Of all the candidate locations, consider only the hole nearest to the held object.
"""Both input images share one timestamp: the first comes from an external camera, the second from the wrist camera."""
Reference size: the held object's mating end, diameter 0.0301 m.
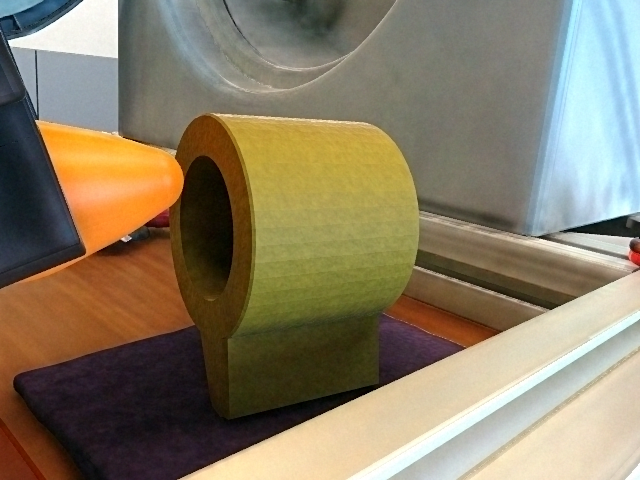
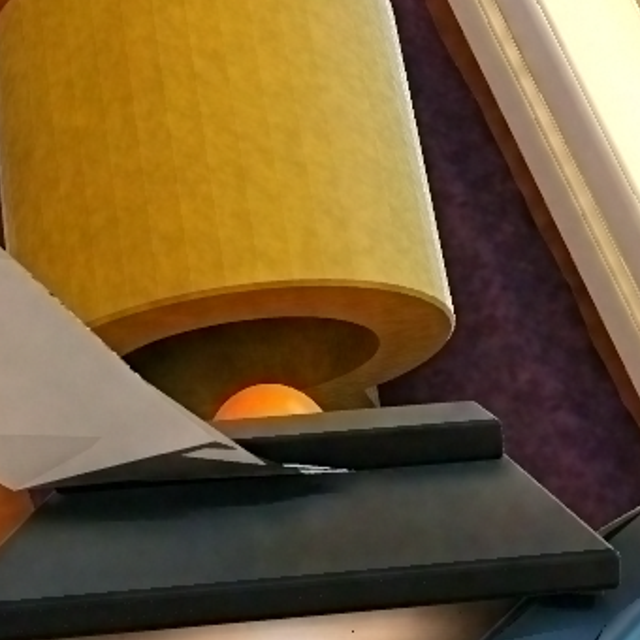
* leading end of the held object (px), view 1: (182, 175)
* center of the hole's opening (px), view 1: (203, 228)
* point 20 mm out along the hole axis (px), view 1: (120, 232)
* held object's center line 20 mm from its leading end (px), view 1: (91, 189)
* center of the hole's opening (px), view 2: (243, 365)
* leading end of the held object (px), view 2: (262, 384)
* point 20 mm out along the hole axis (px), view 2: (266, 517)
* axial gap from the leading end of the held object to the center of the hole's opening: 6.8 mm
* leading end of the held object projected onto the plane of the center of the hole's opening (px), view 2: (253, 330)
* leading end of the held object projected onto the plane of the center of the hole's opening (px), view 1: (209, 175)
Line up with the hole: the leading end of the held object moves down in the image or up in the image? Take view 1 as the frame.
down
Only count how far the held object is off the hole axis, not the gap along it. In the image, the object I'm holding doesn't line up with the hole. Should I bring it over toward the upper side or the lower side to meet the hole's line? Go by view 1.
lower
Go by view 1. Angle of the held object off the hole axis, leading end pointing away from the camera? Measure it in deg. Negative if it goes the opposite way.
-4
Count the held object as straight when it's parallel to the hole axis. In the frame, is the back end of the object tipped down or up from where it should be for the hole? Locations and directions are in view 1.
down
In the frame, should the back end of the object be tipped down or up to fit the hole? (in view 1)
up
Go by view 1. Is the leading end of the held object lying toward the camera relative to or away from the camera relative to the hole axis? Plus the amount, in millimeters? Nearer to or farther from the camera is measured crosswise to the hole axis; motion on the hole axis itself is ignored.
toward, 5.2 mm
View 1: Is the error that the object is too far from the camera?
No
